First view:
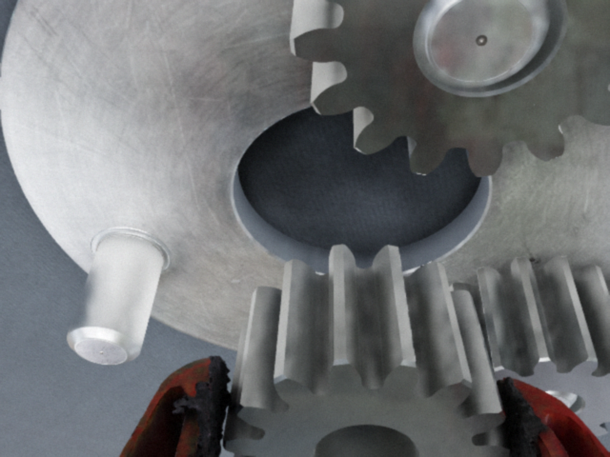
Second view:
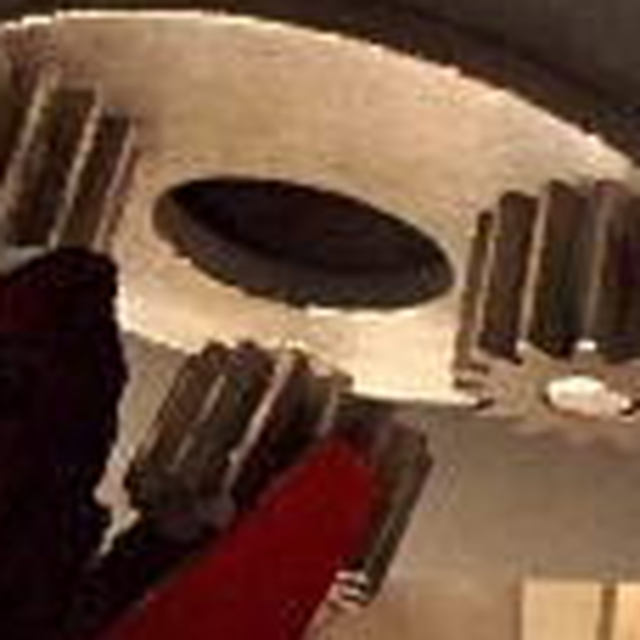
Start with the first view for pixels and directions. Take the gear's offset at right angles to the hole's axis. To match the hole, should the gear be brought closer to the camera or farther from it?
Closer
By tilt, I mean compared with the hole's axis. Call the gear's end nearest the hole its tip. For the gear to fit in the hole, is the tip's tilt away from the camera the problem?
Yes
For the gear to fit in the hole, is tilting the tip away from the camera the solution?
No
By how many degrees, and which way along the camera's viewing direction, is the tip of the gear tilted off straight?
13° away from the camera
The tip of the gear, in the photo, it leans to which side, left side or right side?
left
